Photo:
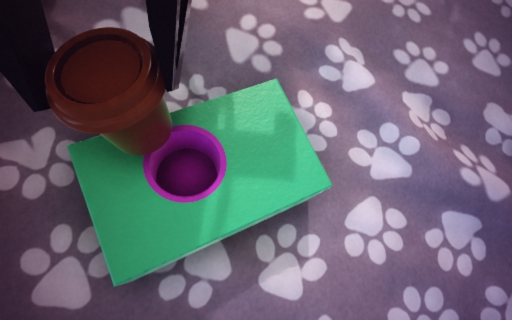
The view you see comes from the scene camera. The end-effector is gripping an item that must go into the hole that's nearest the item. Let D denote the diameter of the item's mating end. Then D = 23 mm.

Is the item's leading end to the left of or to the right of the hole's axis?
Left

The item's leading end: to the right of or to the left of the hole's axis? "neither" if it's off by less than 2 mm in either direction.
Left

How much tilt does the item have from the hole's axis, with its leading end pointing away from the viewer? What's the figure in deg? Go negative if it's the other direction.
-9

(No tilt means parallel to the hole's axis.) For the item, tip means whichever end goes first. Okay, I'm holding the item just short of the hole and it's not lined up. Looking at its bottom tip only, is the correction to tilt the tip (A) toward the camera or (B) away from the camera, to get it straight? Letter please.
B

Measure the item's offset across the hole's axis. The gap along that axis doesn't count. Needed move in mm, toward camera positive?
13 mm

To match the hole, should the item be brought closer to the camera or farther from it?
Closer
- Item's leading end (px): (144, 130)
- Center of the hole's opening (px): (185, 162)
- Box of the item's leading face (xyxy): [114, 105, 173, 157]
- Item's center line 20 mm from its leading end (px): (119, 95)
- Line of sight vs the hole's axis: 18°
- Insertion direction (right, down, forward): [-0.18, 0.31, 0.94]
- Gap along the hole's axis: 5 mm
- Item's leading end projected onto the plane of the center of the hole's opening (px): (146, 136)
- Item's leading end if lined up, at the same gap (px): (185, 157)
